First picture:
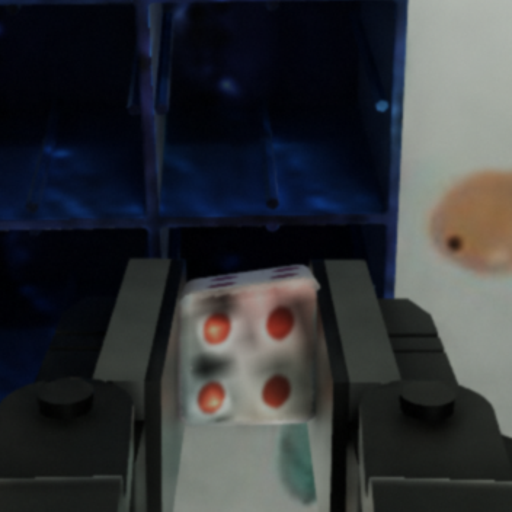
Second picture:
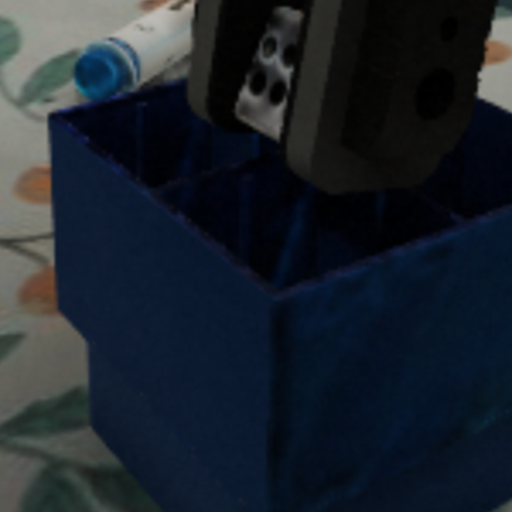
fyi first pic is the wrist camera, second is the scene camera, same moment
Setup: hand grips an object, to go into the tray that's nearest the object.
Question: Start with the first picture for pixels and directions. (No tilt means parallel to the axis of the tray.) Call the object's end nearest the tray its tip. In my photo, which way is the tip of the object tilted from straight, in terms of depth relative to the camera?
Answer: Away from the camera
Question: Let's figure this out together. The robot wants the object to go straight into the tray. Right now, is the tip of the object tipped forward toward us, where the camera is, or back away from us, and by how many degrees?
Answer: Back away from us, 26 degrees.
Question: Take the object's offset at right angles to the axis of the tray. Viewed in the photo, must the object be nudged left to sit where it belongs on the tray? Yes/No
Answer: No
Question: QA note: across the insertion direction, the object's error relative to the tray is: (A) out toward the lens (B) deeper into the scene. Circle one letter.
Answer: A
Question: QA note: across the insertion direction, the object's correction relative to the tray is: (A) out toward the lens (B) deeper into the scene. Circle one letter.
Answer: B
